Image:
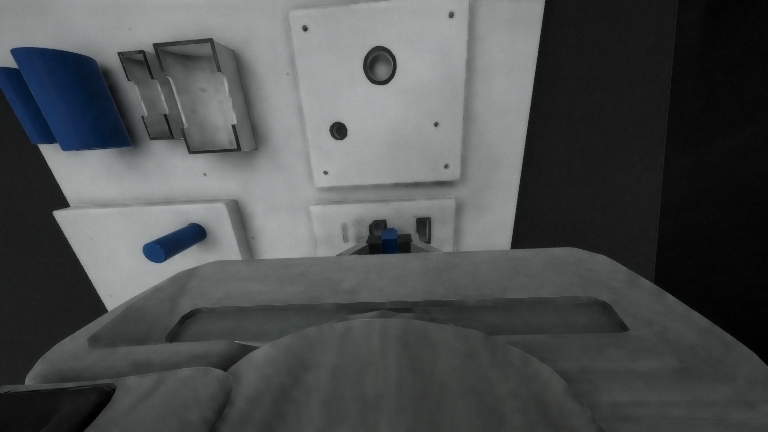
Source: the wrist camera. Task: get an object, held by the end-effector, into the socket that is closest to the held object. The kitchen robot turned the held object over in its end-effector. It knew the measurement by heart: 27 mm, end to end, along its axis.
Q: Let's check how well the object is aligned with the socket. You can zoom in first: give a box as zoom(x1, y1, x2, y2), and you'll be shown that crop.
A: zoom(330, 180, 430, 280)
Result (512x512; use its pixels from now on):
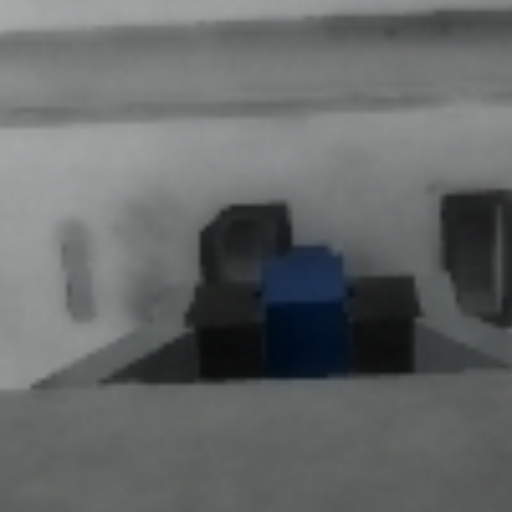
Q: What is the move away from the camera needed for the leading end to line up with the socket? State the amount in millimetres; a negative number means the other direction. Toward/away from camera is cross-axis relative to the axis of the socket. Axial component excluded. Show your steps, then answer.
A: Leading end at [308, 294], socket at [248, 271]
Gap along the axis ≈ 3.5 mm
Pushed straight in, it lands at [308, 285]
Its miss has a component of 7.4 px further from the camera
Scale that way ≈ 5.69 px/mm
Offset = 7.4 / 5.69 = 1.3 mm
Answer: -1.3
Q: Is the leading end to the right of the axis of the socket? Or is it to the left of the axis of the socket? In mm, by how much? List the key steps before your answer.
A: Leading end at [308, 294], socket at [248, 271]
Gap along the axis ≈ 3.5 mm
Pushed straight in, it lands at [308, 285]
Its miss has a component of 61.5 px to the right
Scale that way ≈ 6.22 px/mm
Offset = 61.5 / 6.22 = 9.9 mm
Answer: right, 9.9 mm
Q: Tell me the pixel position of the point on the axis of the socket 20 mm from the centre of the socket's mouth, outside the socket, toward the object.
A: [239, 327]
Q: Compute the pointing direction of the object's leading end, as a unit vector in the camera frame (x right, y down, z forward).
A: [0.03, -0.31, 0.95]
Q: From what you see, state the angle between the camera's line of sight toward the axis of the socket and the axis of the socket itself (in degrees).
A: 24°
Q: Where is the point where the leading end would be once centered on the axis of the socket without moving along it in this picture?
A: [246, 280]
